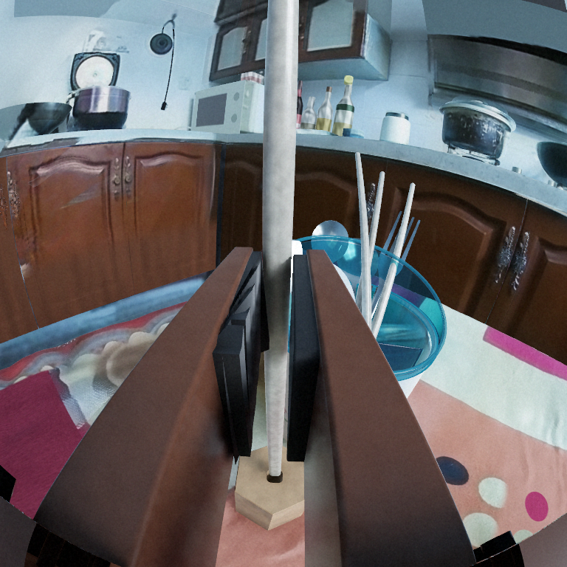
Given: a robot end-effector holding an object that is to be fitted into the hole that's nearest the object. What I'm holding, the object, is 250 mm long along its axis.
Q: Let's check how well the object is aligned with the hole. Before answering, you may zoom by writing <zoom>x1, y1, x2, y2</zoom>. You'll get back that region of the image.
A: <zoom>230, 420, 330, 520</zoom>
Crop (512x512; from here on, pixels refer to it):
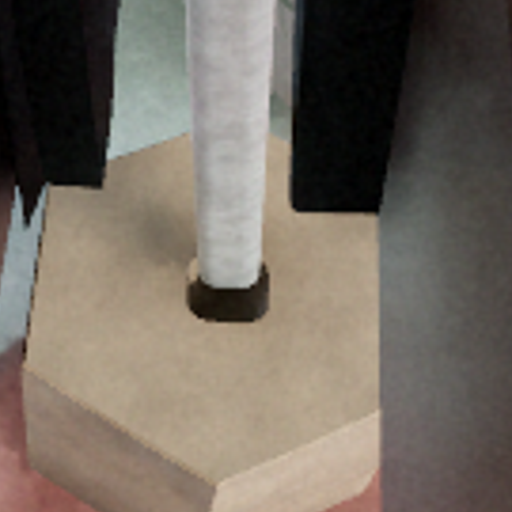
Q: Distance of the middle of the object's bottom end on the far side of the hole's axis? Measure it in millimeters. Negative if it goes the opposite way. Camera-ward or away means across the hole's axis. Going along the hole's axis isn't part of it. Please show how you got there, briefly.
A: Leading end at (229, 262), hole at (228, 287)
Gap along the axis ≈ 5.6 mm
Pushed straight in, it lands at (224, 281)
Its miss has a component of 5.3 px to the far side
Scale that way ≈ 7.3 px/mm
Offset = 5.3 / 7.3 = 0.7 mm
So: 0.7
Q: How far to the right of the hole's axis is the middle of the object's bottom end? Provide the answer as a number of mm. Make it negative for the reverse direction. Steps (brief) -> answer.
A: Leading end at (229, 262), hole at (228, 287)
Gap along the axis ≈ 5.6 mm
Pushed straight in, it lands at (224, 281)
Its miss has a component of 4.4 px left
Scale that way ≈ 8.71 px/mm
Offset = 4.4 / 8.71 = 0.5 mm
So: -0.5
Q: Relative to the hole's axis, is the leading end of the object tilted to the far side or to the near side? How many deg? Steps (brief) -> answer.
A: Leading end at (229, 262)
50 mm back along its center line: (230, 73)
If it were straight, that would be at (279, 25)
The difference has a component of 54.3 px to the near side
At about 9.22 px/mm, that's 54.3 / 9.22 = 5.9 mm
Its rear end leans asin(5.9 / 50) = 7° that way, so its leading end points to the far side
So: far side, 7 degrees
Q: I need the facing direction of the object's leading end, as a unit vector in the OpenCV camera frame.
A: [-0.03, 0.85, 0.52]
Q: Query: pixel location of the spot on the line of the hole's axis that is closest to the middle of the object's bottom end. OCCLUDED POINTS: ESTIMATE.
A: (232, 269)
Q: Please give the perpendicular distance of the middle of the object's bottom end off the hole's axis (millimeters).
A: 0.9 mm
